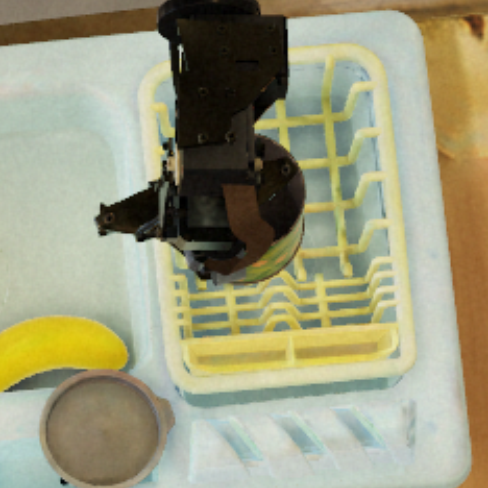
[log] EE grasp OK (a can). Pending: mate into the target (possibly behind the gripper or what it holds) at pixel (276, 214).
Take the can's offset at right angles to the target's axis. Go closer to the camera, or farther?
Farther.

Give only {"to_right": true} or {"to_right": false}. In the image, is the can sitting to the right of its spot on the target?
{"to_right": false}

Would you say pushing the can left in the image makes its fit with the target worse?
Yes
